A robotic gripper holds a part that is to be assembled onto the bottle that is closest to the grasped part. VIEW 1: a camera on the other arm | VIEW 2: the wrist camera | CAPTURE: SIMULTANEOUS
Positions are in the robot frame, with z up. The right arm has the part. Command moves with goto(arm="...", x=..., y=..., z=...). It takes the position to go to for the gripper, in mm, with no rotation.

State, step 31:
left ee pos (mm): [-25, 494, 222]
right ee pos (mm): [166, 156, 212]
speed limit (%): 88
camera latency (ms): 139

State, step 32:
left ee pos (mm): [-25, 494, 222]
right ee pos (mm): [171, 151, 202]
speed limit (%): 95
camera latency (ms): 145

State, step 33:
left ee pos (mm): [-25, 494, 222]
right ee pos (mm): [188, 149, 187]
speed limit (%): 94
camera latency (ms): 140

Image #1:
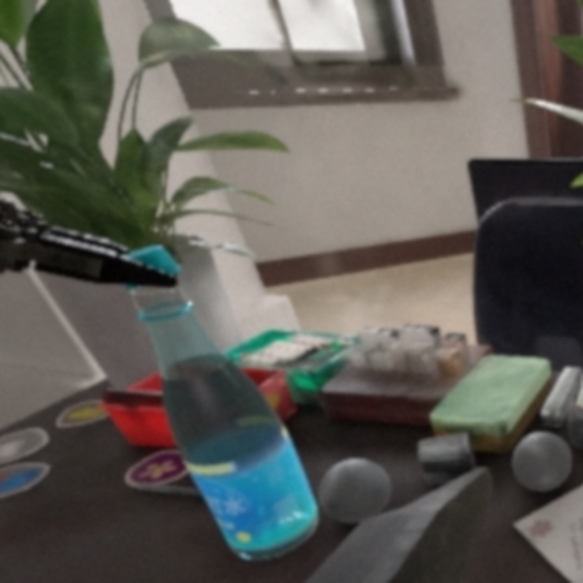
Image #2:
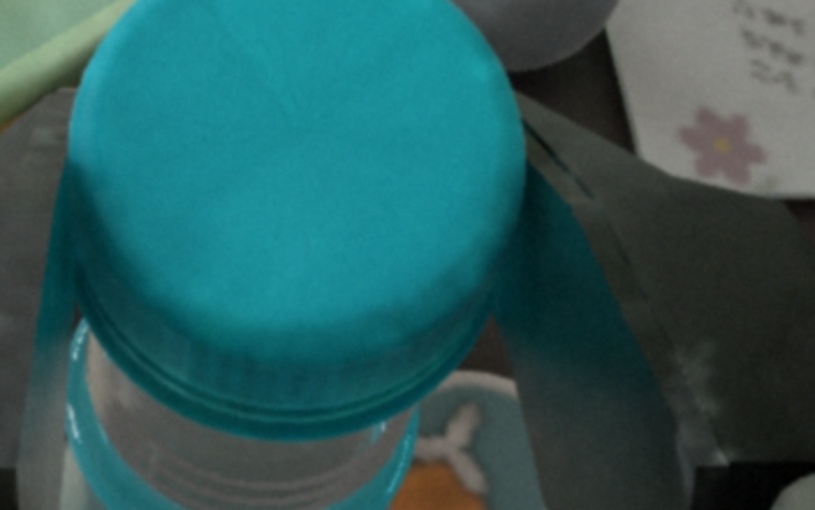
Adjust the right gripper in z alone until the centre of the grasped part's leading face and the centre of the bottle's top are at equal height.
goto(arm="right", x=188, y=149, z=181)

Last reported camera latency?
140 ms
